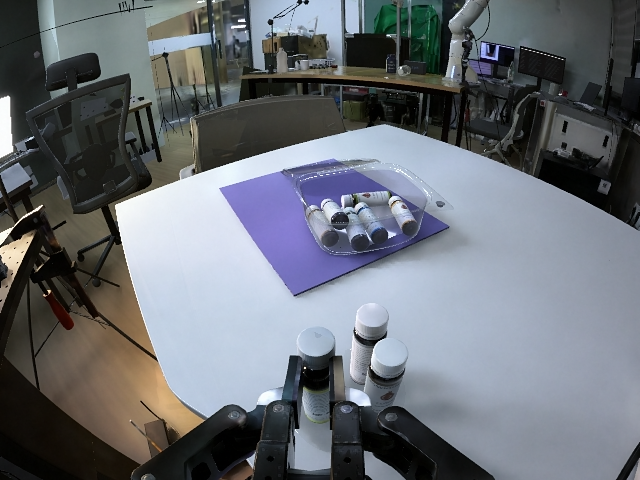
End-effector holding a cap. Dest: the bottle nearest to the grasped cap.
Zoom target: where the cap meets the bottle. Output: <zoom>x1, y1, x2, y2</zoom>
<zoom>260, 290, 360, 390</zoom>
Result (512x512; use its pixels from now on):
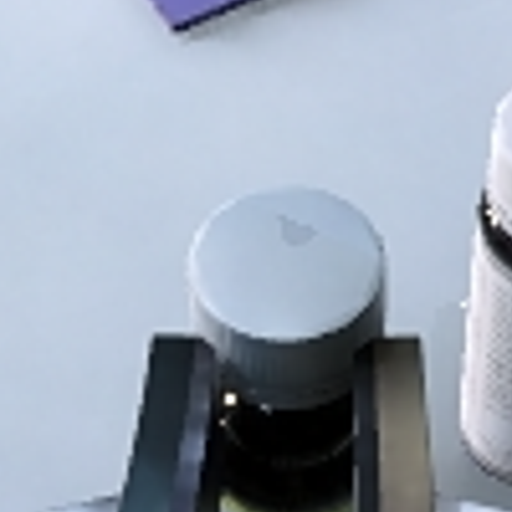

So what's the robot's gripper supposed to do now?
Shift the cap 2 mm towards the camera. Then push it straight on.

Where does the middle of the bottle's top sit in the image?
[291, 388]

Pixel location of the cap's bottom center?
[289, 329]

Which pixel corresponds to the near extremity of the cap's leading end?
[295, 410]

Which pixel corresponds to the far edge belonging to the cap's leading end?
[284, 253]

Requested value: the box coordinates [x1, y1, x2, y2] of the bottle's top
[222, 331, 360, 447]

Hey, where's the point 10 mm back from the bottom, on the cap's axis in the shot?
[287, 279]

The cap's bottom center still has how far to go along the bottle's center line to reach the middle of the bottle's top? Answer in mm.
9 mm

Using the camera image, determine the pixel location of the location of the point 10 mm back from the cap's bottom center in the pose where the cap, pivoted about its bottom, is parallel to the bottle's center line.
[285, 279]

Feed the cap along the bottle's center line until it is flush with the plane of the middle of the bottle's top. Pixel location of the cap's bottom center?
[292, 372]

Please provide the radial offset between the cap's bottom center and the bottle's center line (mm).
2 mm
